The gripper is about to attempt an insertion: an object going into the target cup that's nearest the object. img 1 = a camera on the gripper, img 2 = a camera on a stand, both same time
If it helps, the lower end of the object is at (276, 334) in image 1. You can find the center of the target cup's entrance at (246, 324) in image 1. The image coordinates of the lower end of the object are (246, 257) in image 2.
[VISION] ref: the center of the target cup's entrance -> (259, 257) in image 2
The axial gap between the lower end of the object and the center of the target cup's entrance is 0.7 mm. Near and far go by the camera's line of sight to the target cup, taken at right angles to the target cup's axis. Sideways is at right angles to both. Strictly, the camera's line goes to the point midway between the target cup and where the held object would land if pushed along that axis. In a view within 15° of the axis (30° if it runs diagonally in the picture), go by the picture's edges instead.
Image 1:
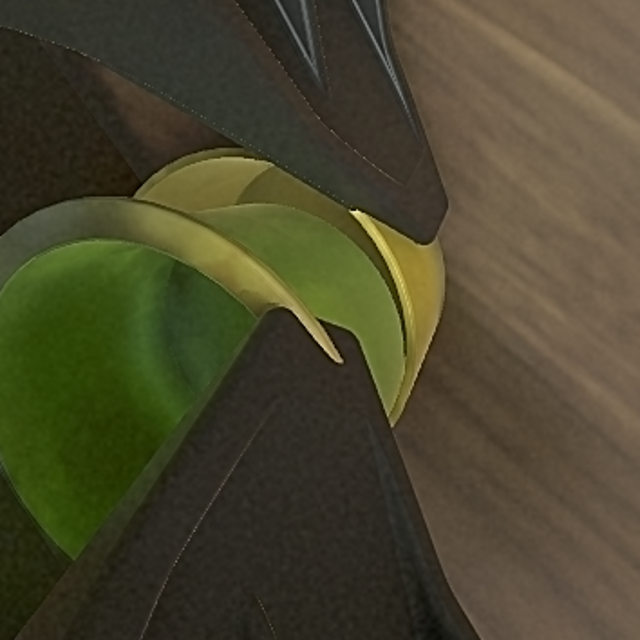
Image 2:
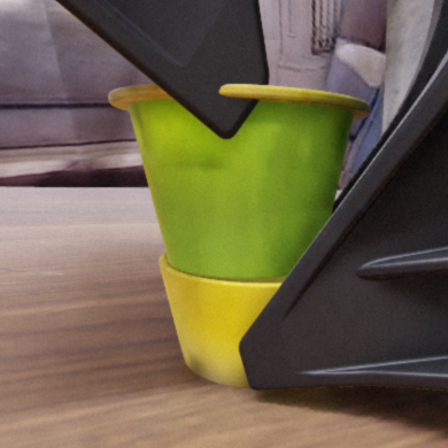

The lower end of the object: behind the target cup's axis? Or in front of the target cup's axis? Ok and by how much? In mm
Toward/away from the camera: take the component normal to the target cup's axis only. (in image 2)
3.8 mm in front
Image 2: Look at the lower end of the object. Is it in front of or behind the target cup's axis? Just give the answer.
in front
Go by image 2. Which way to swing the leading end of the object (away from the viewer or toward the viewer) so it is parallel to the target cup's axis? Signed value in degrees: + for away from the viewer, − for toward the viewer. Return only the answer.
-0.4
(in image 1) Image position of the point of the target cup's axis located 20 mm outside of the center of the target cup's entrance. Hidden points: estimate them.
(170, 374)
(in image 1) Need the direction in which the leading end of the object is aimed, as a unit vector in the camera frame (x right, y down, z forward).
[0.52, -0.31, 0.80]
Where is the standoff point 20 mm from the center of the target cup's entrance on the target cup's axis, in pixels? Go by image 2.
(261, 179)
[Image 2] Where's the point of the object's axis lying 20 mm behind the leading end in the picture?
(245, 175)
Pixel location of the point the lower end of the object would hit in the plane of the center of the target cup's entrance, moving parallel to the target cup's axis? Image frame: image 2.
(246, 260)
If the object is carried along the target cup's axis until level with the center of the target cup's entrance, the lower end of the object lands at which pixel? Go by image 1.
(278, 333)
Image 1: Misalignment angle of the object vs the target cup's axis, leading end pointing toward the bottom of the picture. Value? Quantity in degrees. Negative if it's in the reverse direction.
-1.1
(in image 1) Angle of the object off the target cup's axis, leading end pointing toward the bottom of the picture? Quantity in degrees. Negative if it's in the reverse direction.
-1.1
